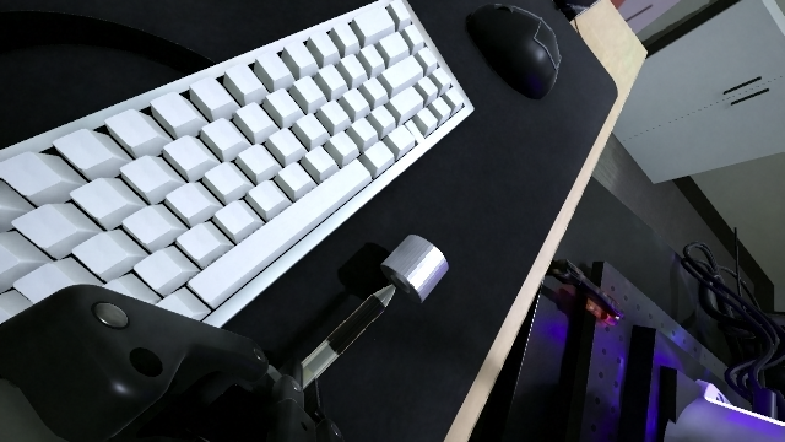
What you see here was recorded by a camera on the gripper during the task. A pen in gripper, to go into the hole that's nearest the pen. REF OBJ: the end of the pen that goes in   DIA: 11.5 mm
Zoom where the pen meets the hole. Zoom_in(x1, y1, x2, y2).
zoom_in(330, 230, 460, 360)
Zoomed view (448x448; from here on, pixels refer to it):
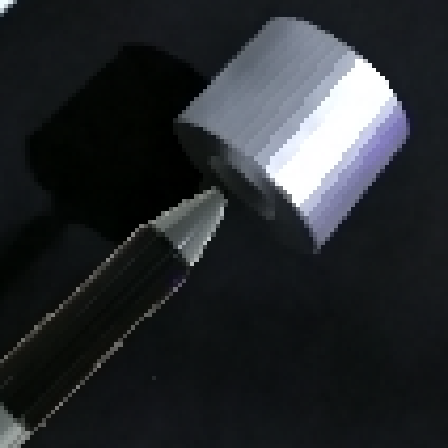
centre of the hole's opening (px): (241, 187)
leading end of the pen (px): (226, 188)
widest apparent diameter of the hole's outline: 89 px
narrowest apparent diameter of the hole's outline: 20 px
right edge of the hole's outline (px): (274, 218)
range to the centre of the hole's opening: 14.8 cm
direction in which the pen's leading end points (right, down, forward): [0.71, -0.61, 0.35]
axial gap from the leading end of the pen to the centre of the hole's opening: 2.1 mm
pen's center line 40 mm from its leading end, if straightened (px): (57, 380)
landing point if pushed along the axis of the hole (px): (234, 180)
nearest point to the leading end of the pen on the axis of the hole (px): (234, 196)
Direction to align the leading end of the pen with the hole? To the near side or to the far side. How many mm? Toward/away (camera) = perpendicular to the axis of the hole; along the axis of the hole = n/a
Unclear from this view: probably between 3.0 mm to the near side and 11.0 mm to the far side. I'd look again from closer, or from another side.
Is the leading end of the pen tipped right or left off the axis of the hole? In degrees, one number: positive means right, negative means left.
+4
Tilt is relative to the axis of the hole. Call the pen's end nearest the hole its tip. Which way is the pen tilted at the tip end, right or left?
Right
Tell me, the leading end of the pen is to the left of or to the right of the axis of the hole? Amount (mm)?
left, 1.8 mm
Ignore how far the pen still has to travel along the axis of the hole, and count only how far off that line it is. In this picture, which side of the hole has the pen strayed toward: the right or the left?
It has strayed toward the left.
